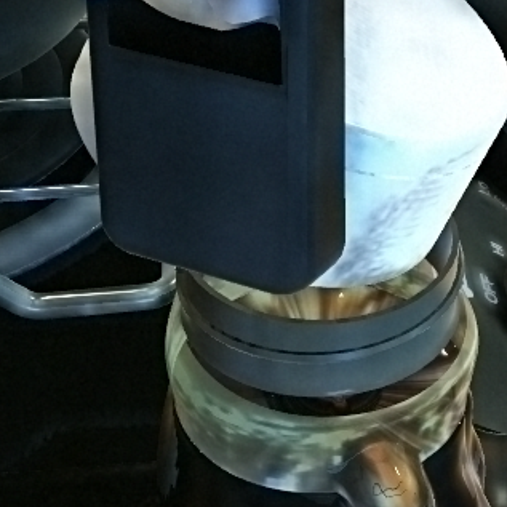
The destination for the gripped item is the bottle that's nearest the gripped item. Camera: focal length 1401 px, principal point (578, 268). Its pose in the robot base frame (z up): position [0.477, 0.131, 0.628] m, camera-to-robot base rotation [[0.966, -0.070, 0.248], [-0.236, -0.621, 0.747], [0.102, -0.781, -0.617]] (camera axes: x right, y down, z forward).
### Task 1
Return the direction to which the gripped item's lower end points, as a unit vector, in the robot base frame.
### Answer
[-0.40, 0.10, -0.91]
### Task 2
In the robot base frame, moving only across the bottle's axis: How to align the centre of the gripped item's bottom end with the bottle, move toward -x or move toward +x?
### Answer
+x
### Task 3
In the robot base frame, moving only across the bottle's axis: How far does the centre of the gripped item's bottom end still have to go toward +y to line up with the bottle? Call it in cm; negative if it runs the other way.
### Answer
0.9
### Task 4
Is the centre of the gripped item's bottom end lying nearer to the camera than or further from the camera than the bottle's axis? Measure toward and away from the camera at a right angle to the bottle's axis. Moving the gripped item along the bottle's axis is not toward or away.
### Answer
Nearer
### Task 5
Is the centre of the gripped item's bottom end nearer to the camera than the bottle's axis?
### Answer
Yes
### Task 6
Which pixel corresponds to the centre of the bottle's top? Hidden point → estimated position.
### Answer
(321, 234)
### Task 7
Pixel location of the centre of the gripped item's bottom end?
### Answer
(265, 146)
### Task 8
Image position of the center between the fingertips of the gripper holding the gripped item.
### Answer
(345, 174)
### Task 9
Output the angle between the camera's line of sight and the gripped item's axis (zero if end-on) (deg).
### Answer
55
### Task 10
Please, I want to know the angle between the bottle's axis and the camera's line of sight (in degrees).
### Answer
53
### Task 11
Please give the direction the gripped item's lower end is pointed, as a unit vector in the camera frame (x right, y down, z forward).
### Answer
[-0.50, 0.68, 0.54]
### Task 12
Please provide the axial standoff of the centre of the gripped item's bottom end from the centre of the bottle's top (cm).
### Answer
1.9
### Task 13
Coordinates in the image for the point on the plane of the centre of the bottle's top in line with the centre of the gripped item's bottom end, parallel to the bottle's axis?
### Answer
(272, 286)
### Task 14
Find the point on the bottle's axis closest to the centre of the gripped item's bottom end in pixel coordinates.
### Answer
(319, 98)
